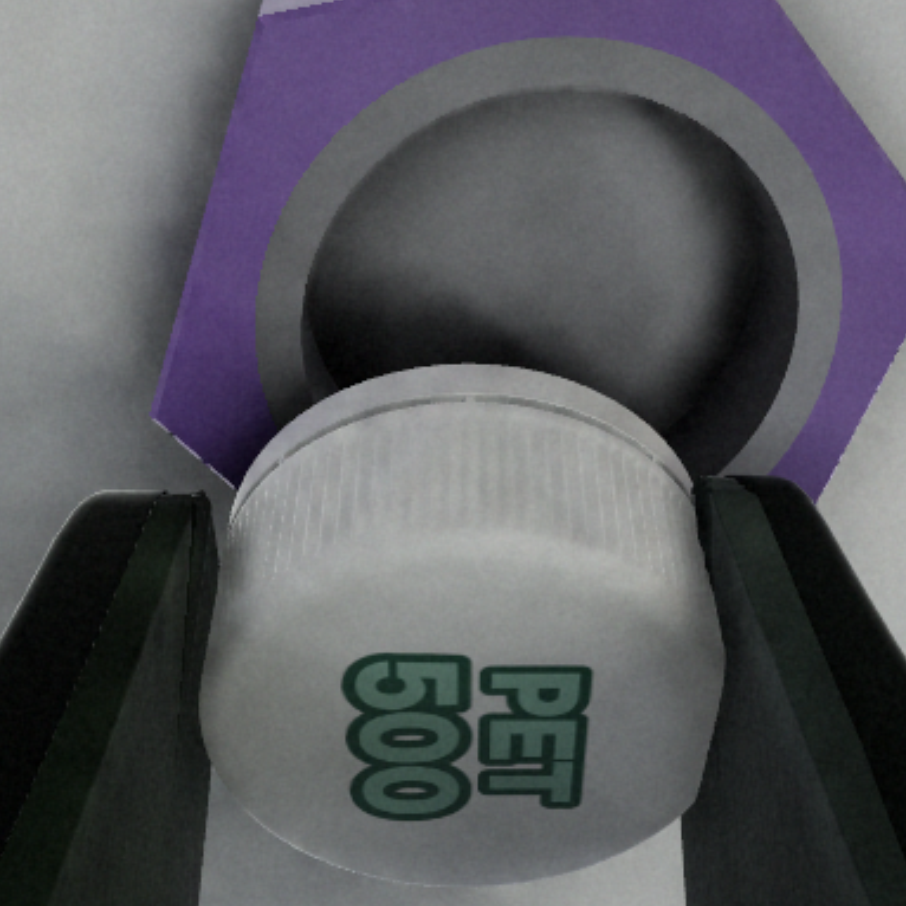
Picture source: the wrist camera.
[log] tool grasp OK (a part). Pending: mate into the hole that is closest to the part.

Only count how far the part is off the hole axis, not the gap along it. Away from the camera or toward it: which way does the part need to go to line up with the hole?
toward
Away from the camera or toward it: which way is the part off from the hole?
away
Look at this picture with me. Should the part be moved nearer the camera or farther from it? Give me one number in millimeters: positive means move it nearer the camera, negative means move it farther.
+11.9 mm
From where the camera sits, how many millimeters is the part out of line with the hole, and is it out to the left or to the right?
8.5 mm, to the left
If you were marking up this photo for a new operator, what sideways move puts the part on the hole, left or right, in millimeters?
Right, 8.5 mm
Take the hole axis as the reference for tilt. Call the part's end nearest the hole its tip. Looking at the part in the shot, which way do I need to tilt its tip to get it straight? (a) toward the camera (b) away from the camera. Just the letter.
b
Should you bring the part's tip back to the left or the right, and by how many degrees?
The left, 6°
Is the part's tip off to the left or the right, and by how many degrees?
The right, 6°
